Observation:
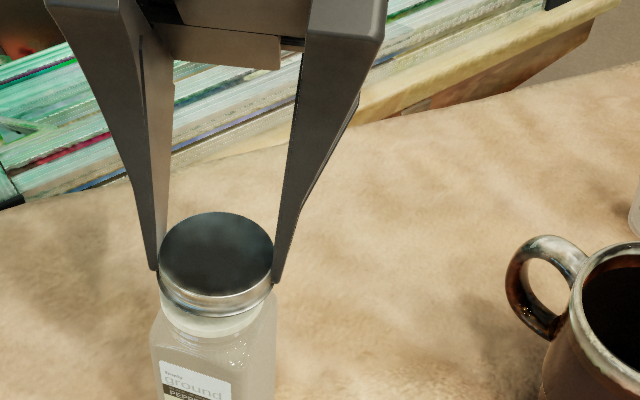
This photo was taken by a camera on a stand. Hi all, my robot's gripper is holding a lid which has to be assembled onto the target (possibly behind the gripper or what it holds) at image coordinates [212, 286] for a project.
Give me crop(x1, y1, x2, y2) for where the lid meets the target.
crop(110, 170, 320, 380)
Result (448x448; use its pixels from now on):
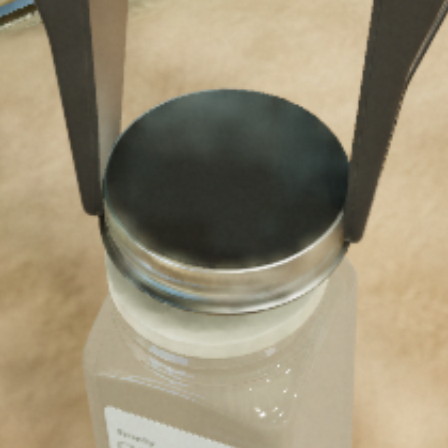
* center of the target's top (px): (218, 249)
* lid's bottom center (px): (228, 215)
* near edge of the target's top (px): (223, 345)
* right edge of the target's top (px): (330, 242)
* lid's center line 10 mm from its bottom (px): (228, 177)
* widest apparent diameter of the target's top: 226 px
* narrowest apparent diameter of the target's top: 182 px
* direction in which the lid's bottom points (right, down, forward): [-0.09, 0.71, 0.70]
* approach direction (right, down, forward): [-0.06, 0.65, 0.76]
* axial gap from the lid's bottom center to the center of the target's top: 5 mm
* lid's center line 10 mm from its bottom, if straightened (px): (226, 180)
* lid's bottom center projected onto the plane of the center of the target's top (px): (228, 231)

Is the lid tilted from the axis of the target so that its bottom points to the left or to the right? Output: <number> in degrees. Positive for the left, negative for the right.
2

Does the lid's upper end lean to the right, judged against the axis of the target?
yes

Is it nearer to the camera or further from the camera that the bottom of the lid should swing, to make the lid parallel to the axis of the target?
further

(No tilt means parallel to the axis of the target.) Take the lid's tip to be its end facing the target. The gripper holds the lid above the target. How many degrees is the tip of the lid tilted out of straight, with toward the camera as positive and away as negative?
+4°

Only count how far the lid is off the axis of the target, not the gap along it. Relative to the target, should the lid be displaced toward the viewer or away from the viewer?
Toward the viewer

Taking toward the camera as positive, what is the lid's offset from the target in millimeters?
-4 mm
